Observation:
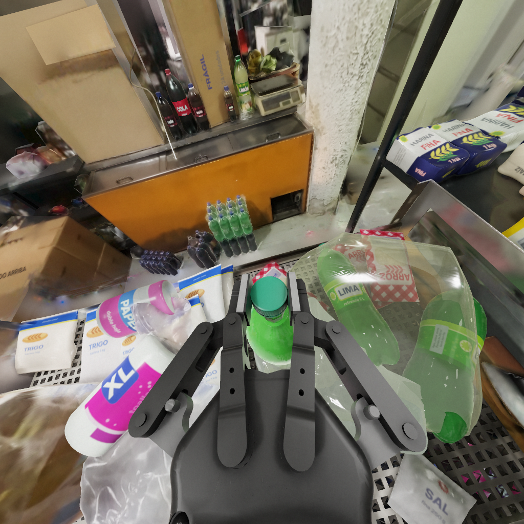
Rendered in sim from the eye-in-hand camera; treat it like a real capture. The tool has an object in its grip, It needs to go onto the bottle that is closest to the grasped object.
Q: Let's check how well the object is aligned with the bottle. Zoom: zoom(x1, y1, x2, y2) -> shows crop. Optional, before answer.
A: zoom(230, 260, 330, 360)
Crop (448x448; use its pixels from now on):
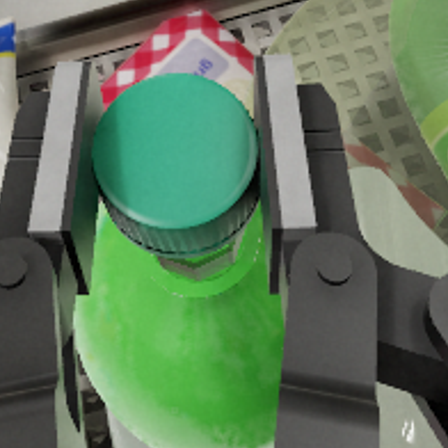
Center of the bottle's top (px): [192, 214]
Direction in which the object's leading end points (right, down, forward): [0.12, 0.53, 0.84]
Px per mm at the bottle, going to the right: 4.0
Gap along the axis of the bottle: 46 mm
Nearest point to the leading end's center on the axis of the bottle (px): [172, 145]
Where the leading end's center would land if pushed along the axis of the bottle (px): [199, 242]

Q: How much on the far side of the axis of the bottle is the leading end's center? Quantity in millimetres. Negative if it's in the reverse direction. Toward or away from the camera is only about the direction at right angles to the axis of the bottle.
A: -7

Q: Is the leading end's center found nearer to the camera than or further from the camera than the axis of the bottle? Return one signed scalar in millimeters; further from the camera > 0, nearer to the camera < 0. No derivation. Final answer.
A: -7
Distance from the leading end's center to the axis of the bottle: 7 mm
